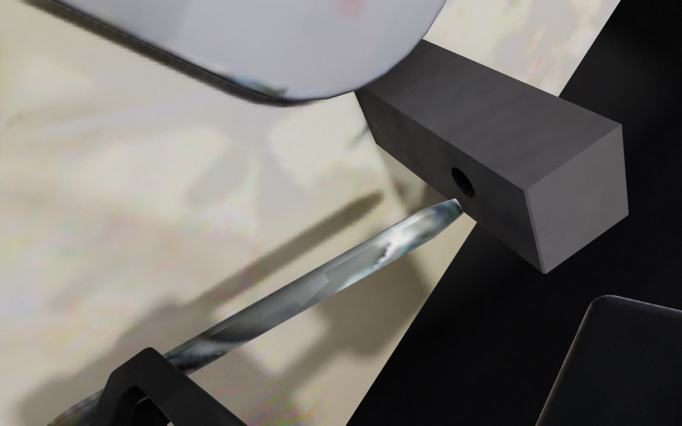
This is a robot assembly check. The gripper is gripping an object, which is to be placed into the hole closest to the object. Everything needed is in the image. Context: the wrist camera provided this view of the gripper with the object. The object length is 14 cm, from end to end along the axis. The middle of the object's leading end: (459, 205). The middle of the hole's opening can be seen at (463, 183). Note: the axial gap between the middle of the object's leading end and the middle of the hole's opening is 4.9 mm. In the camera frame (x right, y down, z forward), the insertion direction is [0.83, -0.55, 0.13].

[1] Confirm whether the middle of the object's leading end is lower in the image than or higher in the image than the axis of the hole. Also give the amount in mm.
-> lower, 4.8 mm
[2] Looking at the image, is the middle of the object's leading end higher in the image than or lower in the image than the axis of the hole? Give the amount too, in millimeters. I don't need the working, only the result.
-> lower, 4.8 mm
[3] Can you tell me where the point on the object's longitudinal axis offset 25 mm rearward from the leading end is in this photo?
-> (383, 248)
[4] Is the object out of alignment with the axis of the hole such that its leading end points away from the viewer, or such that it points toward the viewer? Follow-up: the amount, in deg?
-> toward, 10.2 degrees
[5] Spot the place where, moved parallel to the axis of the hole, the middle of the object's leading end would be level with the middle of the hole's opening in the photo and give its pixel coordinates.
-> (472, 196)
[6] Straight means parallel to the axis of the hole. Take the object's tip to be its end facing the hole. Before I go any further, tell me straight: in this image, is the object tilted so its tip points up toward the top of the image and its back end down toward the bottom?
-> No
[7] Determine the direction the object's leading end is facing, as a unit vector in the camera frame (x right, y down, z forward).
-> [0.87, -0.49, -0.05]
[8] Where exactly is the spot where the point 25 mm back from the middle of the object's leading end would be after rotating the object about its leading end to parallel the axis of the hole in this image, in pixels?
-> (388, 253)
